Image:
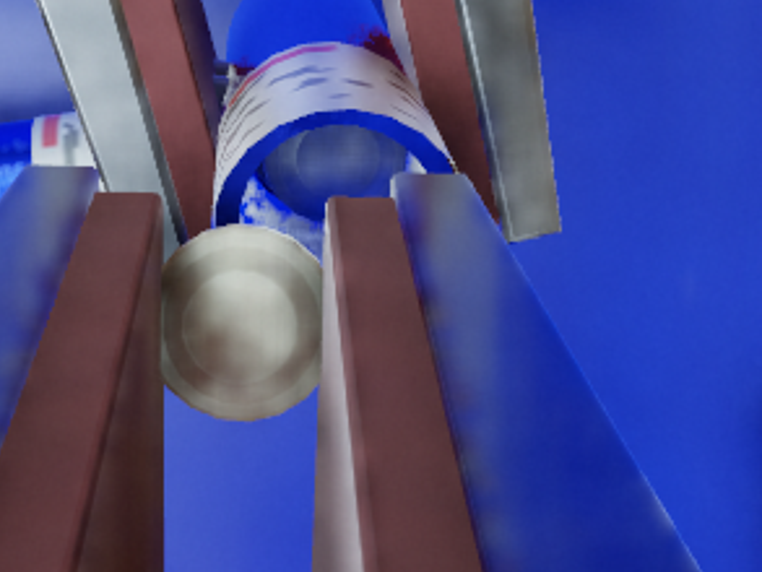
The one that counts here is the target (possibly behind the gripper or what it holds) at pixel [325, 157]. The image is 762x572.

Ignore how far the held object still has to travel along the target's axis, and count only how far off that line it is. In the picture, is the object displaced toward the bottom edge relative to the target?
Yes
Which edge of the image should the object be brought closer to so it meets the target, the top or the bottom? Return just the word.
top
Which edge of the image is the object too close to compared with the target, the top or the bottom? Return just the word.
bottom
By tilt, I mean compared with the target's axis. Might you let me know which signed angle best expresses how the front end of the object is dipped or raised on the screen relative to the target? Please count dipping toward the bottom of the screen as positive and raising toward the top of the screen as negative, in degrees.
+14°
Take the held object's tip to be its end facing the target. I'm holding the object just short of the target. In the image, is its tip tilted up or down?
Down
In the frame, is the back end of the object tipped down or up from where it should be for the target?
up
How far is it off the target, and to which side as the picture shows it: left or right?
4 mm to the left
